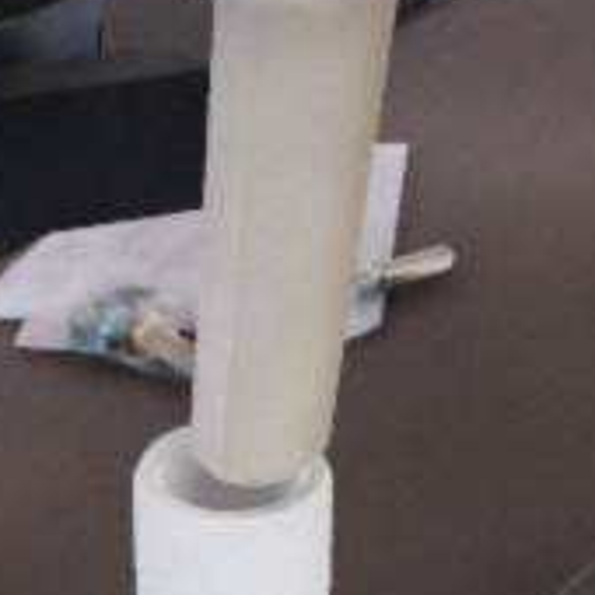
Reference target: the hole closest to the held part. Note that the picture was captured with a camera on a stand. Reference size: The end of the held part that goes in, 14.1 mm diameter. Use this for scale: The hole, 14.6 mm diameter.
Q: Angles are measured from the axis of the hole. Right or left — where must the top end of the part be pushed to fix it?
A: It must be pushed to the left.

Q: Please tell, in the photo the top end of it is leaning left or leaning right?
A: right

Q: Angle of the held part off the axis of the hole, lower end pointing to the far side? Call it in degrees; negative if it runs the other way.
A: 4

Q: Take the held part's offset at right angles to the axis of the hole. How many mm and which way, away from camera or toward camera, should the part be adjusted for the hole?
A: 3 mm away from the camera.

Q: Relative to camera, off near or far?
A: Near

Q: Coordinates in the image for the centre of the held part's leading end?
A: (256, 457)

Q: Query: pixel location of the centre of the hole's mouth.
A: (231, 466)

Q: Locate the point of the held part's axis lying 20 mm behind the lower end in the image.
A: (267, 281)

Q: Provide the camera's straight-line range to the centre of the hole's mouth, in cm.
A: 15.2 cm

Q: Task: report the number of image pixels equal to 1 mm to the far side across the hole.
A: 5.4

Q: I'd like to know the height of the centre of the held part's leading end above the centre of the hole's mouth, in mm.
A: 3

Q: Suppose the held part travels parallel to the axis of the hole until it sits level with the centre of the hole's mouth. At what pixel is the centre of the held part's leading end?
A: (256, 482)
